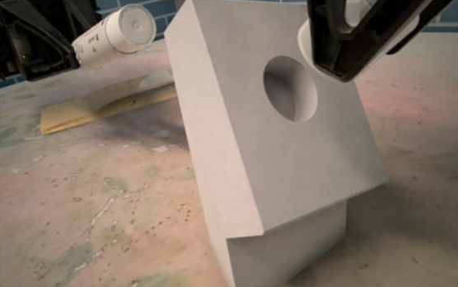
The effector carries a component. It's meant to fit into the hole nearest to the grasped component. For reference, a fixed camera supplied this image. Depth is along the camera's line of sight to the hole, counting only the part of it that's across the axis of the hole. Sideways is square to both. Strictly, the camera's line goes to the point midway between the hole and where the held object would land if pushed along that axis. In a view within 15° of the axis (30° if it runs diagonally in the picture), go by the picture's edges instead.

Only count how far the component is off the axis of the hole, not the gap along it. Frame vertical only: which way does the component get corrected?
Toward the bottom
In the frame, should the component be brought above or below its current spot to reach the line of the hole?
Below
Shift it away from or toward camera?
Away
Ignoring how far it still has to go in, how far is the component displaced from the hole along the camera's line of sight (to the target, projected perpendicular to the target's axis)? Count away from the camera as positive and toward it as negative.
-2.6 mm
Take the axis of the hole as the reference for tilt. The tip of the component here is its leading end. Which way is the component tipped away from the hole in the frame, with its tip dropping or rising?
dropping
